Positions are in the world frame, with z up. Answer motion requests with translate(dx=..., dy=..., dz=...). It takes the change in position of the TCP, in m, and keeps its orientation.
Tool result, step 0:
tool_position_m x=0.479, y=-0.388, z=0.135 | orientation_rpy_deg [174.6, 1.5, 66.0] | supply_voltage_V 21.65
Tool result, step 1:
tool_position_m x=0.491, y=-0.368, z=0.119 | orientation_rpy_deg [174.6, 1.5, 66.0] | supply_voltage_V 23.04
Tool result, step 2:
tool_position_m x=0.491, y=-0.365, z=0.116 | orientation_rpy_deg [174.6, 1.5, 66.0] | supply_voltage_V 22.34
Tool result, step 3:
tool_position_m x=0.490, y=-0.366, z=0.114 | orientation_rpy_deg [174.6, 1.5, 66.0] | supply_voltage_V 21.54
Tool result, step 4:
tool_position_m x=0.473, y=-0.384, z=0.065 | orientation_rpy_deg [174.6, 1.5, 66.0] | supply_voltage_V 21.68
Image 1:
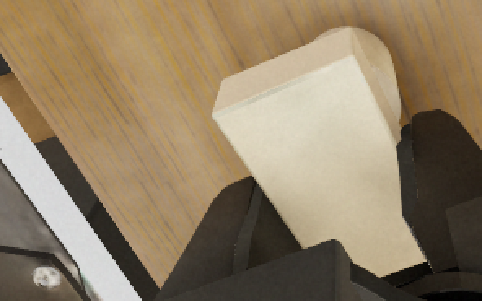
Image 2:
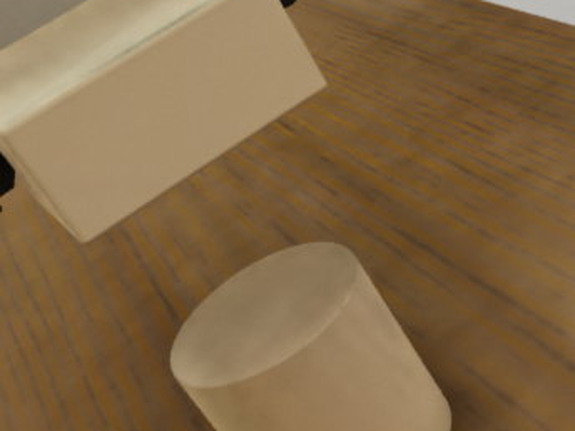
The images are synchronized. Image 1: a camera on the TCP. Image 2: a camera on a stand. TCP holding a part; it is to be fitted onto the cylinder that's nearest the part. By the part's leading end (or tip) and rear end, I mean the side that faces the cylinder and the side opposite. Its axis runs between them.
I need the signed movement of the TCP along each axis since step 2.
x=-0.018, y=-0.019, z=-0.051
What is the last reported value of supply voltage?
21.68 V
